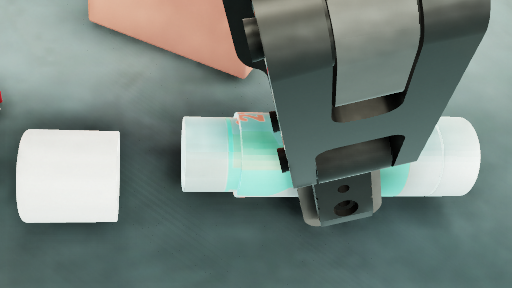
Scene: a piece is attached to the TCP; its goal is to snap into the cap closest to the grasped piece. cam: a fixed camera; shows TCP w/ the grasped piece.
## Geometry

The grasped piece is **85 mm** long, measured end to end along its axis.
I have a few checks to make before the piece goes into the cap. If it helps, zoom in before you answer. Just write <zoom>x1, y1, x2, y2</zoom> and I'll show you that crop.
<zoom>70, 20, 320, 270</zoom>
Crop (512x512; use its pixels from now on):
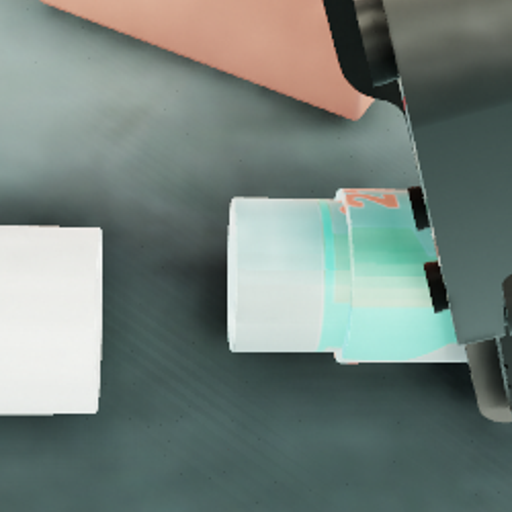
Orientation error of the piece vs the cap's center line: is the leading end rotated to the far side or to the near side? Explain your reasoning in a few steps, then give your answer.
Leading end at (231,274)
20 mm back along its center line: (373,275)
If it were straight, that would be at (372,276)
The difference has a component of 0.8 px to the near side
At about 1.42 px/mm, that's 0.8 / 1.42 = 0.6 mm
Its back end leans asin(0.6 / 20) = 2° that way, so its leading end points to the far side
Answer: far side
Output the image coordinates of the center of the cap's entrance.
(98,320)
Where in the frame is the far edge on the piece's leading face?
(227,275)
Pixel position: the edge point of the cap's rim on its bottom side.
(96,403)
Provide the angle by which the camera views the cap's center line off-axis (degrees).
88°
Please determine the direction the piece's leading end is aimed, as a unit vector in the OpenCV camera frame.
[-0.98, -0.01, -0.18]
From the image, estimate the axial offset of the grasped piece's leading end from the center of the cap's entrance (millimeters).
17.5 mm
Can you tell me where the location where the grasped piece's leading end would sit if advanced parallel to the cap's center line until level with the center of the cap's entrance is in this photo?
(100,272)
